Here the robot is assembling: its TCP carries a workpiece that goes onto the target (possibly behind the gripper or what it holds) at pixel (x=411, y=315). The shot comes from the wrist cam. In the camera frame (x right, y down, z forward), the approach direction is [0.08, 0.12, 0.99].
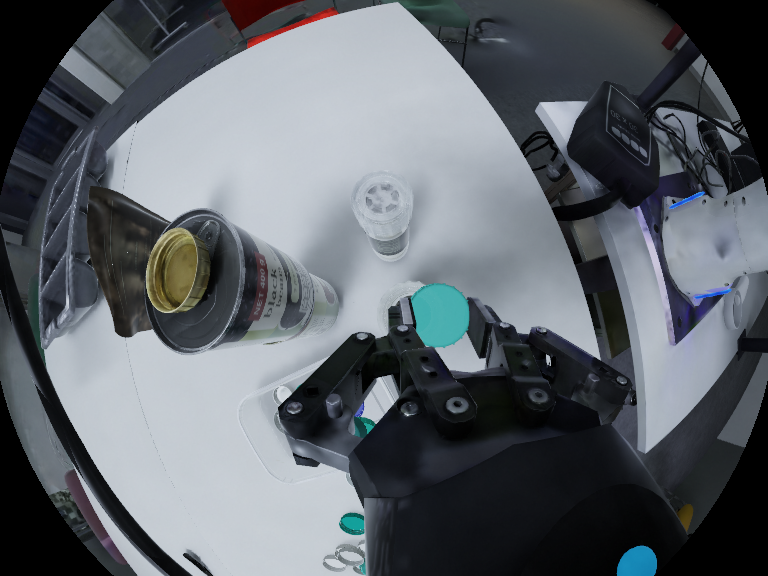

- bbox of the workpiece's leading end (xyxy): [405, 283, 467, 347]
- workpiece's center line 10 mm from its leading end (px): (439, 315)
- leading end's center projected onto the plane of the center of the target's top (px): (435, 315)
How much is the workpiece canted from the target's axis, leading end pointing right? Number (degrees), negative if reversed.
-3.6
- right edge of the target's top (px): (446, 314)
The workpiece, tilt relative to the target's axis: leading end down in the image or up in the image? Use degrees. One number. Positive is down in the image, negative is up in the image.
-1.6
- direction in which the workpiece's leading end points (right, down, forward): [0.02, 0.09, 1.00]
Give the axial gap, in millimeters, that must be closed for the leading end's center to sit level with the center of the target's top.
Can't tell exactly when looking along the axis: roughly 0 to 19 mm. A look from the side would settle it.
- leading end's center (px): (436, 315)
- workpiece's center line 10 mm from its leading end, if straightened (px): (438, 315)
